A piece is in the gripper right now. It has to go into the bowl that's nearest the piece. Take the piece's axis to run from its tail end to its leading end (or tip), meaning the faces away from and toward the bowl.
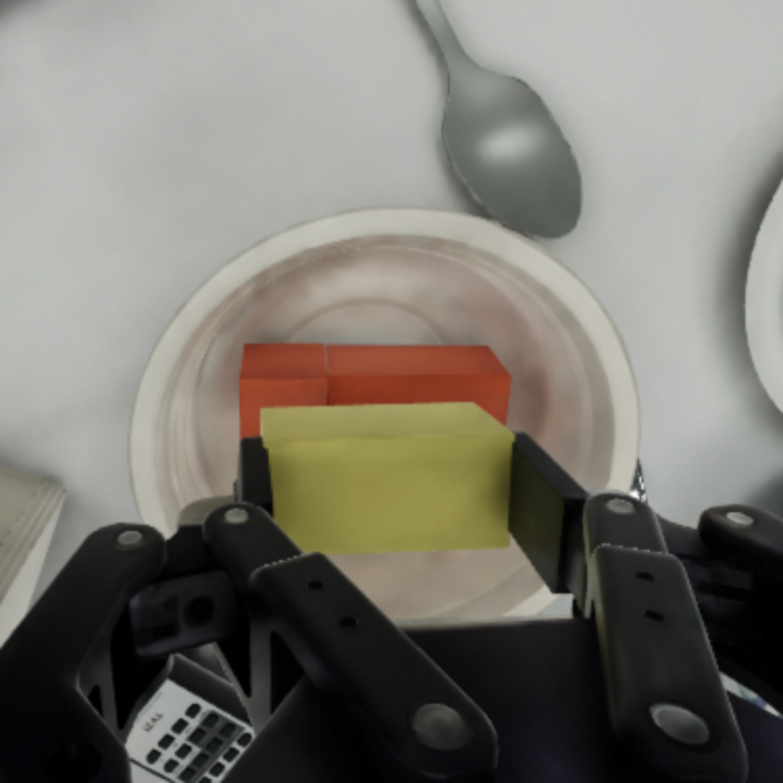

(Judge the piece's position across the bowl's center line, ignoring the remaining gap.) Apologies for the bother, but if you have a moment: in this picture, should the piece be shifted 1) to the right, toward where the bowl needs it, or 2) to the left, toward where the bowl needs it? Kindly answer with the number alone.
1
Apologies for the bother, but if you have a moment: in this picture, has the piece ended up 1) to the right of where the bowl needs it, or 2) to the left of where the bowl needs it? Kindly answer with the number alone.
2
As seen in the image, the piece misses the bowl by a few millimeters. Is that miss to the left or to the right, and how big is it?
To the left, 3.8 mm
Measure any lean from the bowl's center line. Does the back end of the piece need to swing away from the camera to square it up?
Yes
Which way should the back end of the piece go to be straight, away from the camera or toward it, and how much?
Away from the camera, 6 degrees.
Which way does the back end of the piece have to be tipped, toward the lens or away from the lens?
Away from the lens
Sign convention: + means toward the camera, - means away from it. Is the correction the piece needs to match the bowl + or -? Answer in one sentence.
The correction is -.
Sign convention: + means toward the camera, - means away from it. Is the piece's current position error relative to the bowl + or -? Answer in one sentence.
The error is +.
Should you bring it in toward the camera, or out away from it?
Out away from it
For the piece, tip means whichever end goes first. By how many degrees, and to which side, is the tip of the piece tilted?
5° to the left
